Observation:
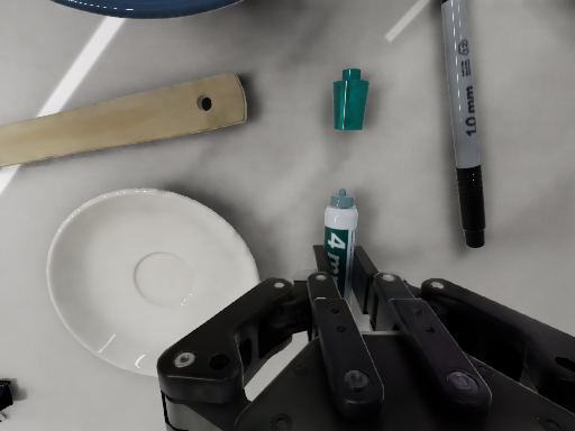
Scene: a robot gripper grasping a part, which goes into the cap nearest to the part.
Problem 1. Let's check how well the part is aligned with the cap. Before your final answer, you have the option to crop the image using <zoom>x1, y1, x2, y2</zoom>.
<zoom>260, 110, 440, 290</zoom>
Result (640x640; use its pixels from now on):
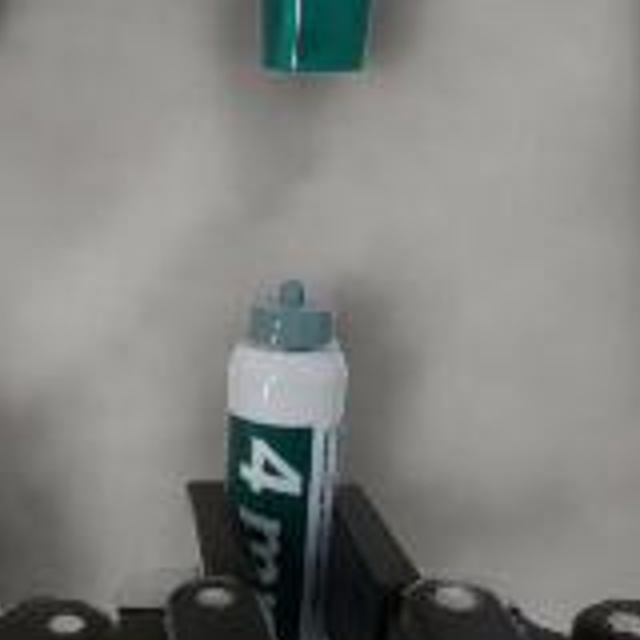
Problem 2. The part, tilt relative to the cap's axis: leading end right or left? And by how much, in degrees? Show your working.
Leading end at (292, 279)
50 mm back along its center line: (273, 586)
If it were straight, that would be at (274, 583)
The difference has a component of 0.8 px left
At about 6.31 px/mm, that's 0.8 / 6.31 = 0.1 mm
Its rear end leans asin(0.1 / 50) = 0° that way
=> 0°
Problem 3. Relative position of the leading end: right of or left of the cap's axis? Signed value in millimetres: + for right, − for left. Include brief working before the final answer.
Leading end at (292, 279), cap at (311, 70)
Gap along the axis ≈ 29.5 mm
Pushed straight in, it lands at (305, 70)
Its miss has a component of 6.1 px left
Scale that way ≈ 7.16 px/mm
Offset = 6.1 / 7.16 = 0.9 mm
=> -0.9
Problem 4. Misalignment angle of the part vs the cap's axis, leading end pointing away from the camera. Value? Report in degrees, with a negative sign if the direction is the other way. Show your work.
Leading end at (292, 279)
50 mm back along its center line: (273, 586)
If it were straight, that would be at (274, 583)
The difference has a component of 3.1 px closer to the camera
At about 2.95 px/mm, that's 3.1 / 2.95 = 1.1 mm
Its rear end leans asin(1.1 / 50) = 1° that way, so its leading end points farther from the camera
=> 1
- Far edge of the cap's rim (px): (311, 70)
